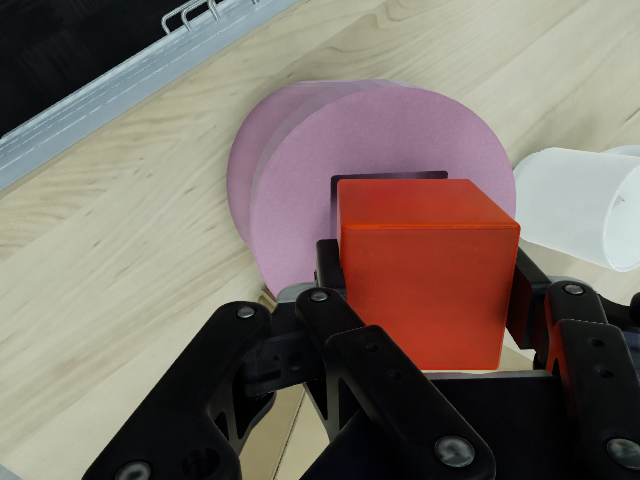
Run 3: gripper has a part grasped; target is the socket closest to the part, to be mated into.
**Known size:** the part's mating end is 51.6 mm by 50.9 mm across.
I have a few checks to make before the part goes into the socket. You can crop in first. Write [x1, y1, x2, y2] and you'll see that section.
[250, 100, 510, 360]
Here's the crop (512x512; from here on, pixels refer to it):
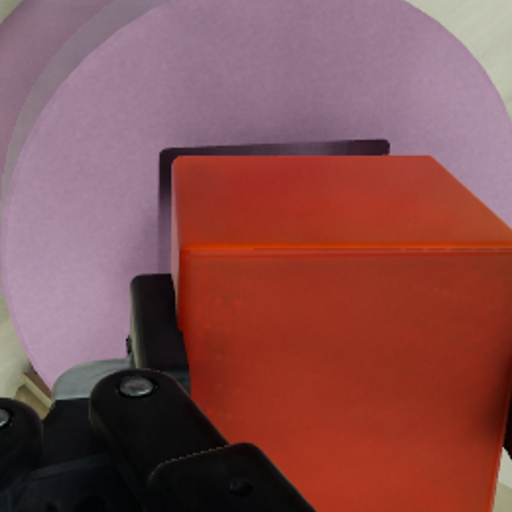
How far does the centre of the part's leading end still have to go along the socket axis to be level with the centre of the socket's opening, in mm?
29.2 mm
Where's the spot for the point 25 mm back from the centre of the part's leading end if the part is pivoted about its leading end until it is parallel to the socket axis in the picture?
(333, 330)
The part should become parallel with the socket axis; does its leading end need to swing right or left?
Left
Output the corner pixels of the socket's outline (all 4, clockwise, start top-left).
(157, 148), (390, 138), (369, 344), (157, 358)
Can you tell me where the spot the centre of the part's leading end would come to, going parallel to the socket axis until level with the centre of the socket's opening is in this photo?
(261, 224)
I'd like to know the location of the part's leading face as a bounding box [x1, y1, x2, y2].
[169, 153, 435, 385]
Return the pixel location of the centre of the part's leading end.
(295, 275)
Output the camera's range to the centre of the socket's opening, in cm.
22.6 cm
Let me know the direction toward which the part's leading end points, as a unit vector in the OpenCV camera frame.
[0.02, -0.37, 0.93]
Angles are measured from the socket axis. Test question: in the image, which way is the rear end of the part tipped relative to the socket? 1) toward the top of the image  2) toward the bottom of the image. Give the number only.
1
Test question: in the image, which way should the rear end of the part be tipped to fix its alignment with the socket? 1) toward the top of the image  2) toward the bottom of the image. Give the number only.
2
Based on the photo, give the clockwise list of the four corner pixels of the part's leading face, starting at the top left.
(171, 153), (435, 153), (409, 385), (169, 384)
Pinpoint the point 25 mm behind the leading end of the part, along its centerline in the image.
(314, 326)
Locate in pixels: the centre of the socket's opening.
(269, 252)
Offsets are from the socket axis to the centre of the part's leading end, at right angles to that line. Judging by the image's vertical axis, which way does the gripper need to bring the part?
Down
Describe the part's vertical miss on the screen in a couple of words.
Too far up
